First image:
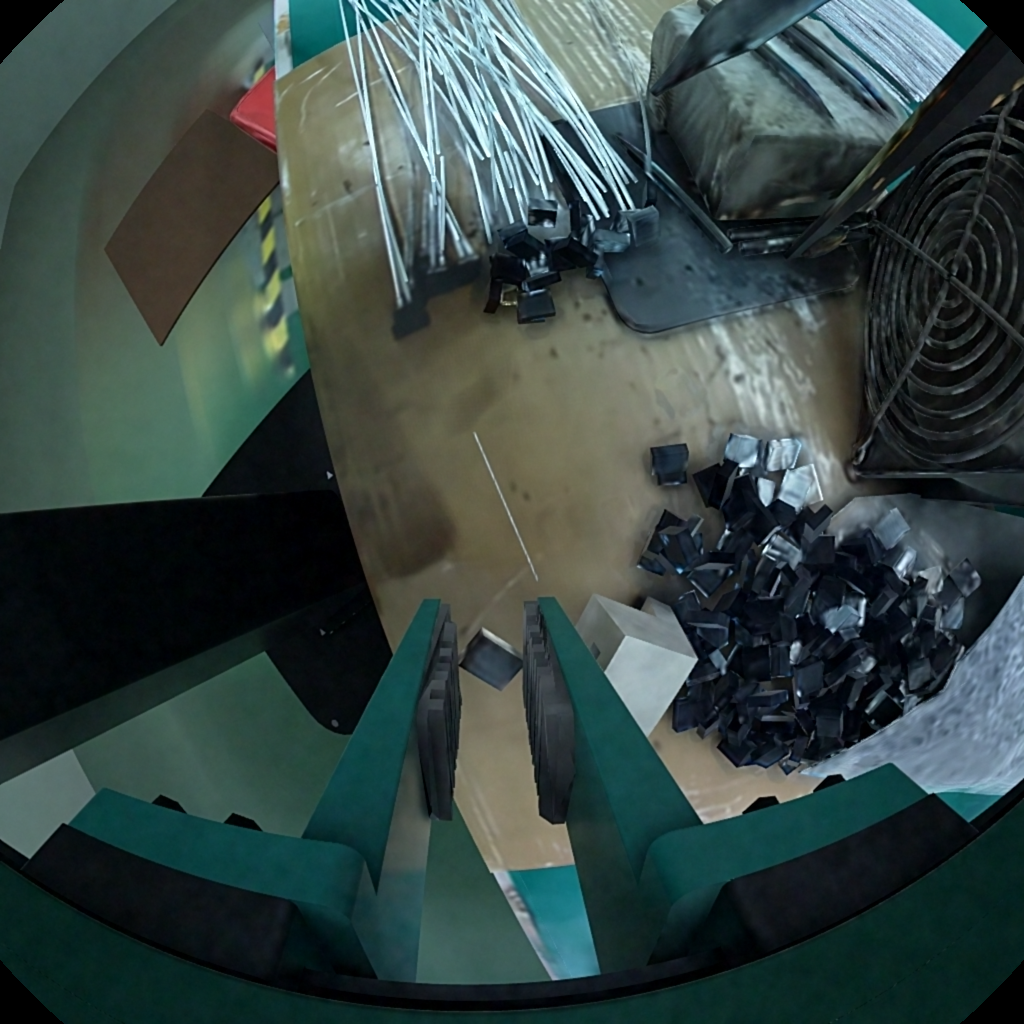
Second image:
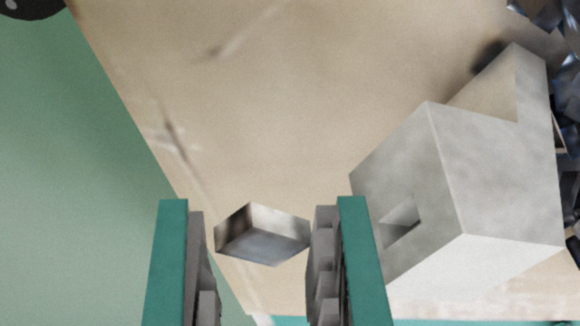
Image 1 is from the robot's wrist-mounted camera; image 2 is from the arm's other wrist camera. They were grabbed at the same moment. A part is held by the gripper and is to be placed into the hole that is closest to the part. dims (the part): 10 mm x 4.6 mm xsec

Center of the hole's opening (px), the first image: [586, 664]
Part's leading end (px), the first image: [512, 672]
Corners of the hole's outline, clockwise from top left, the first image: [593, 641], [600, 652], [579, 688], [574, 676]
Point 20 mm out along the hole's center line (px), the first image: [518, 642]
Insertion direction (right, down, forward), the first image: [0.90, 0.39, 0.22]
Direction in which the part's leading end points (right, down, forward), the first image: [0.78, 0.59, 0.22]
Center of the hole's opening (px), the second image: [398, 222]
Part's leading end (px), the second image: [291, 244]
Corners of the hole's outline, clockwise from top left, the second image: [377, 222], [413, 192], [421, 222], [383, 250]
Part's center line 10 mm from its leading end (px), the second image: [246, 231]
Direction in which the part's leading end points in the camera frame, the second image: [0.74, 0.29, 0.60]
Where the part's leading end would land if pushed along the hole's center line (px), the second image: [380, 254]
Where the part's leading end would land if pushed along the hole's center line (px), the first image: [577, 692]
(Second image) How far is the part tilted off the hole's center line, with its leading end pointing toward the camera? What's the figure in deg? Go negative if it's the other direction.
-11
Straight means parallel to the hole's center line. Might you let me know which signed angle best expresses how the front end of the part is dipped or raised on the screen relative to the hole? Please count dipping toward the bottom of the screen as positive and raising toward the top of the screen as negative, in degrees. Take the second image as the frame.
+8°
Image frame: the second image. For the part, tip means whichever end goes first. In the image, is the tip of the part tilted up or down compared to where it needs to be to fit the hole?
down
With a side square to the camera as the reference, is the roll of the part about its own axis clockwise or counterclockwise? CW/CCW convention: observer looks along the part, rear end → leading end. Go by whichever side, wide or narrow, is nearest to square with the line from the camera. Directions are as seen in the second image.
Counterclockwise
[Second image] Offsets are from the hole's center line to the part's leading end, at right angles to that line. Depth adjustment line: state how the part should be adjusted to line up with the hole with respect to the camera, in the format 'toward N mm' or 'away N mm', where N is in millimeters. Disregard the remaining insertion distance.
toward 4 mm
